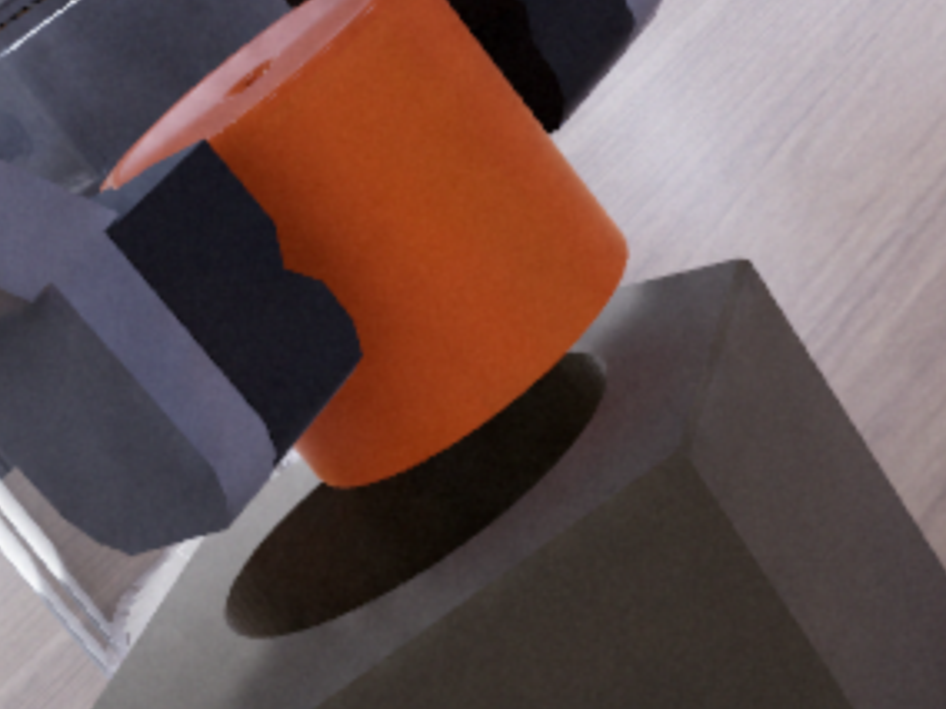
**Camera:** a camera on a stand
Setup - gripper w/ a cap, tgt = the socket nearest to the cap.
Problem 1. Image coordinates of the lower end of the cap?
[469, 355]
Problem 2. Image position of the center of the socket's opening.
[412, 488]
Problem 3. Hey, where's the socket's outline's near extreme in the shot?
[449, 554]
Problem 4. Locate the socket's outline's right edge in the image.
[599, 359]
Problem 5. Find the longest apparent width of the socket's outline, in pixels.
456
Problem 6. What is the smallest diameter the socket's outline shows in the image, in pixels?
136
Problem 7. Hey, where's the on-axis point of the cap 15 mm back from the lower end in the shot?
[335, 186]
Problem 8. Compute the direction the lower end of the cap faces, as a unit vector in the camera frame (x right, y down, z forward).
[0.60, 0.74, 0.30]
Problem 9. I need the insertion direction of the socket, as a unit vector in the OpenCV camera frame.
[0.55, 0.79, 0.27]
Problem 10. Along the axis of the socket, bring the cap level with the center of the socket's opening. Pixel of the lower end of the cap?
[522, 433]
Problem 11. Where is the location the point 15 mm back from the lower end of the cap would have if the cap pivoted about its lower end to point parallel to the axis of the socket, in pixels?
[346, 175]
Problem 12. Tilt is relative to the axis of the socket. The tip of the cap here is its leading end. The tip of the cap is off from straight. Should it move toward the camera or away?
toward
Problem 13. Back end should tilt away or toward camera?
away
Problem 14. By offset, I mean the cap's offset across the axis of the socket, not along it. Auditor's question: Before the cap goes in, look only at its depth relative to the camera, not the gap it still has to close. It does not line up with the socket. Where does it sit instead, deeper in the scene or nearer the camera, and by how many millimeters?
Nearer the camera, 4 mm
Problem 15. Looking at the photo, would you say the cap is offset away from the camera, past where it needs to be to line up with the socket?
No
